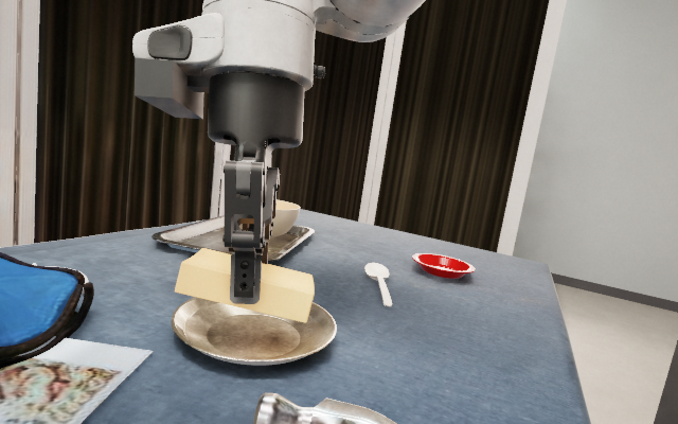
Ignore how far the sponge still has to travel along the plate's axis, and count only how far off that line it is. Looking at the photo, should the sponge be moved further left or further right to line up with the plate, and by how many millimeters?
Further right, 10.4 mm
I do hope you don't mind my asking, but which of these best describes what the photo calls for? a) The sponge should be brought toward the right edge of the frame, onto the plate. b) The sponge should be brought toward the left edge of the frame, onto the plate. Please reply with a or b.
a
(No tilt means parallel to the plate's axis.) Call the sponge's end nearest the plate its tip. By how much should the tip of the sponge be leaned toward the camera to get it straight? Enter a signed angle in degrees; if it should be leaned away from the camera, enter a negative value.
-5°
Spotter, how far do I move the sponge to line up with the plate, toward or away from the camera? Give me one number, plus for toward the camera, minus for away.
-6.3 mm
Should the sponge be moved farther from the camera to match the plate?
Yes
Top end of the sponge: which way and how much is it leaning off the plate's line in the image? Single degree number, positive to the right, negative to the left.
8°
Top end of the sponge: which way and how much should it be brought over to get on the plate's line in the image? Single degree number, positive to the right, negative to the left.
-8°
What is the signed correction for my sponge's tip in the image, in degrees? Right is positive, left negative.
8°
